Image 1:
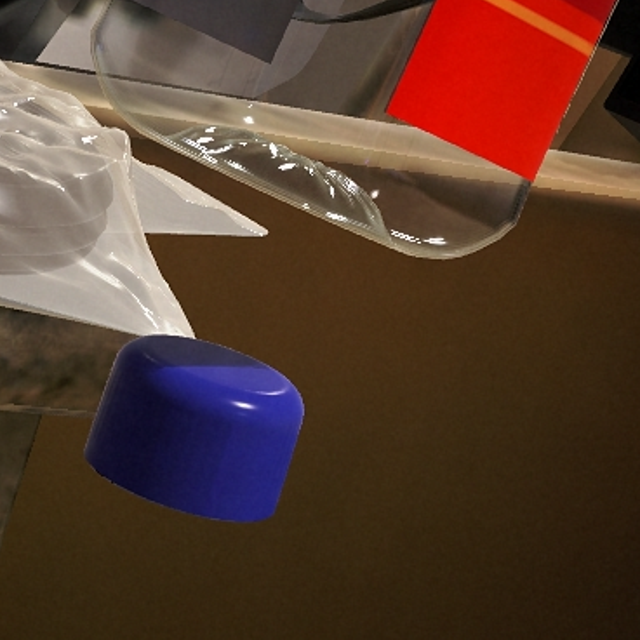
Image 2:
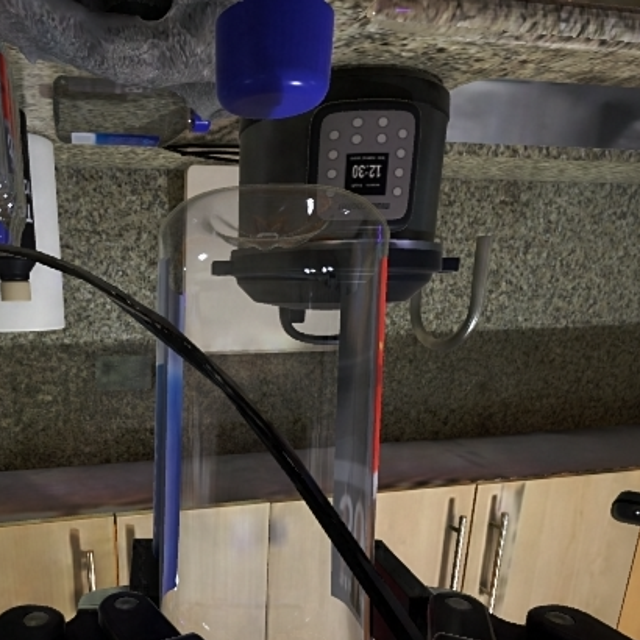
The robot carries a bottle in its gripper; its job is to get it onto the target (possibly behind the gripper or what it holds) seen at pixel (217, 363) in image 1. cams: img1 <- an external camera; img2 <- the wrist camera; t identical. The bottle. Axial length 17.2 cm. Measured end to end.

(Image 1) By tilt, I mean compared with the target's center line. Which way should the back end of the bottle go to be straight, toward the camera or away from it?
Toward the camera, by 11°.

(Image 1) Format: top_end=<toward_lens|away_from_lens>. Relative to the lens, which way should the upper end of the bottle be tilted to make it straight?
top_end=toward_lens

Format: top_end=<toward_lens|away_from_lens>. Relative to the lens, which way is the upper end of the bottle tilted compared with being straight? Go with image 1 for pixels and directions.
top_end=away_from_lens

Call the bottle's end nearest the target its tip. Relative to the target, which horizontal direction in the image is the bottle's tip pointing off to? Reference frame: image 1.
Left

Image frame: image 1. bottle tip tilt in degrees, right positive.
-6
